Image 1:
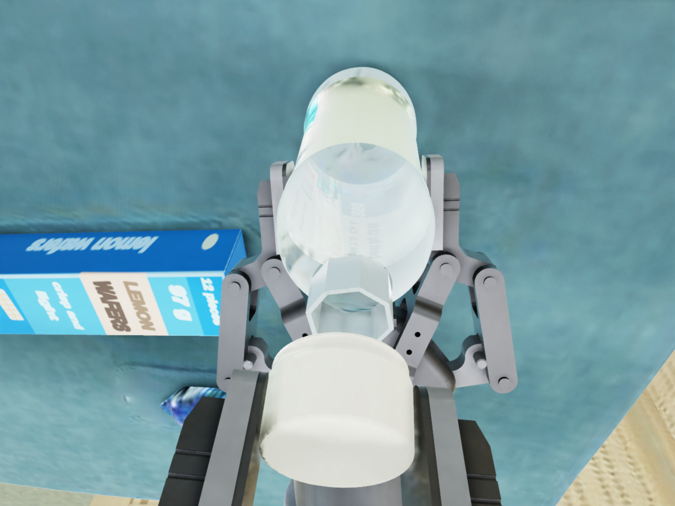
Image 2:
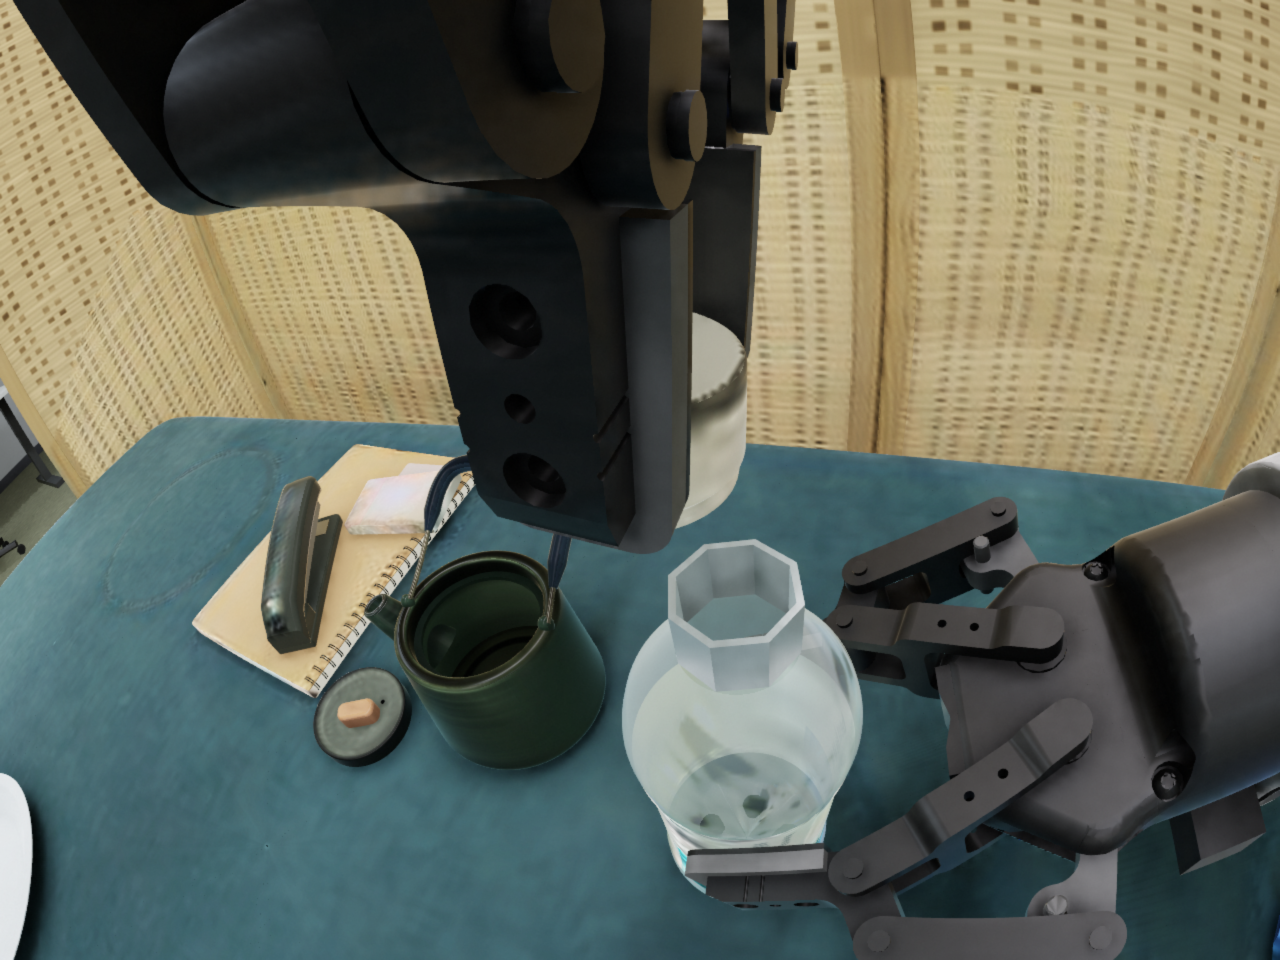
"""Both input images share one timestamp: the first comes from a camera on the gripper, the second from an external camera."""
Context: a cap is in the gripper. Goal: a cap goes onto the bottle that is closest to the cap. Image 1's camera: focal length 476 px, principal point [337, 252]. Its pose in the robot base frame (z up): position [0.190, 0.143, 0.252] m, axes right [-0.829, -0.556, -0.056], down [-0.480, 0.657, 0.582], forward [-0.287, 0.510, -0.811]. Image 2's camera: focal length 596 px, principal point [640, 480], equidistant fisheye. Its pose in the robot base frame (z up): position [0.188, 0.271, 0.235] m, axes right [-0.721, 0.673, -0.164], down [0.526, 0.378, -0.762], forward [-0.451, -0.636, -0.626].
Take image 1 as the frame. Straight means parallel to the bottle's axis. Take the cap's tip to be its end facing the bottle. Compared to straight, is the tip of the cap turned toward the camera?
Yes
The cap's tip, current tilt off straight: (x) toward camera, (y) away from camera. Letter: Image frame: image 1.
x
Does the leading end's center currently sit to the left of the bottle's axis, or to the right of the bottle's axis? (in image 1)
Left
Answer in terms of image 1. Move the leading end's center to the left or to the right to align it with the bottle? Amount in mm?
1.7 mm right
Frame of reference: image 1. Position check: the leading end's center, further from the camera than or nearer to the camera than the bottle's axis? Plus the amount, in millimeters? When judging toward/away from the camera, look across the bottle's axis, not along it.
12.5 mm nearer
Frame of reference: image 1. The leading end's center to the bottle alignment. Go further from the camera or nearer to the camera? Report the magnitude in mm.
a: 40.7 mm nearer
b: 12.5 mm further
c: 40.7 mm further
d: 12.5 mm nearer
b
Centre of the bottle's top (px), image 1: [349, 321]
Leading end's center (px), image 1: [340, 373]
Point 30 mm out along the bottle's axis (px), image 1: [345, 410]
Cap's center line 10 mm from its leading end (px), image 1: [338, 415]
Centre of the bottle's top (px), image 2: [734, 589]
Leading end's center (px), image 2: [637, 463]
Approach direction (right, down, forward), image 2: [0.16, 0.76, 0.63]
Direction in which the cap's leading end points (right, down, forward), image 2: [0.04, 0.76, 0.65]
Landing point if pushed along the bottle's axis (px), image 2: [664, 590]
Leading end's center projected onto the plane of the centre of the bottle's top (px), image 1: [345, 287]
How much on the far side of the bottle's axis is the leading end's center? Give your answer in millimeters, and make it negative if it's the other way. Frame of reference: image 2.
+2.1
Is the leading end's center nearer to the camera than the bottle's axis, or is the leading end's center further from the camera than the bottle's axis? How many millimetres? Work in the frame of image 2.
2.1 mm further
